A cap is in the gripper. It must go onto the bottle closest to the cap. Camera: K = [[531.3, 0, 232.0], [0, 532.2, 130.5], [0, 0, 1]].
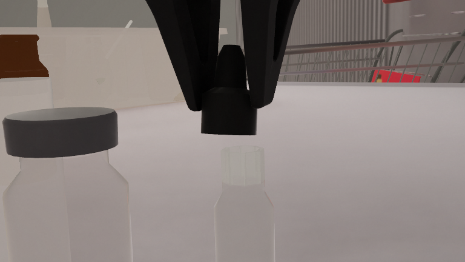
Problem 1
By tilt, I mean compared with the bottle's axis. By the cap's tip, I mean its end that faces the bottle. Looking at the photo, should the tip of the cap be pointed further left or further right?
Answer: It should be pointed further right.
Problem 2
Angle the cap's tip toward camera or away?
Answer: away
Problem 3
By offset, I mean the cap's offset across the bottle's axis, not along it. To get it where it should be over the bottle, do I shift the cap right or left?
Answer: right
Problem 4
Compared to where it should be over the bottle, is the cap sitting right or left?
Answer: left
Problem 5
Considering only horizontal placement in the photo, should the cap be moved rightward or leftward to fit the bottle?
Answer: It should be moved rightward.
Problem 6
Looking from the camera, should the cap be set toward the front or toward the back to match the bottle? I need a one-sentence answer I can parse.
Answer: It should be set toward the front.
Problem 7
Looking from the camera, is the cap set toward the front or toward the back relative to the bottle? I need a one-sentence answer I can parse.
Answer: It is set toward the back.
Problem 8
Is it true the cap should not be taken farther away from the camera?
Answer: Yes
